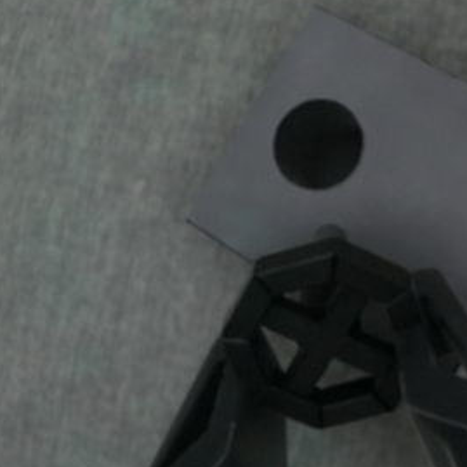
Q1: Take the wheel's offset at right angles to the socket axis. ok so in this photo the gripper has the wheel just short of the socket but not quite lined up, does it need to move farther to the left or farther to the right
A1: farther to the left
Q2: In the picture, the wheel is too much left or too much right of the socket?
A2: Too much right
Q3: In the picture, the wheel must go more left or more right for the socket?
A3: More left
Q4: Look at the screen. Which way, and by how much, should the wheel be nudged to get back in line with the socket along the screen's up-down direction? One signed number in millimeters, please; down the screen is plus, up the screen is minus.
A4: -13 mm
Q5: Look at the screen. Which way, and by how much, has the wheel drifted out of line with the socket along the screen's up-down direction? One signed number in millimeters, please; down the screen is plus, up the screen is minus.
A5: +13 mm
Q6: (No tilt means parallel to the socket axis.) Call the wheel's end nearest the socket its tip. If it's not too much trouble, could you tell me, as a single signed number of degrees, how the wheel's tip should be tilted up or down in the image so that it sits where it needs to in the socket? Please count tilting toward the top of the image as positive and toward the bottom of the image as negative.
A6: -32°
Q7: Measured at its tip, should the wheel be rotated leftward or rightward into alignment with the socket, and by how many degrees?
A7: Rightward, 12°
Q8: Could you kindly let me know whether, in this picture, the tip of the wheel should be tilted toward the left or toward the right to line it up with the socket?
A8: The tip should be tilted toward the right.
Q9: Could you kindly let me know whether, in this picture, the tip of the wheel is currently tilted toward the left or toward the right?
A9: The tip is tilted toward the left.
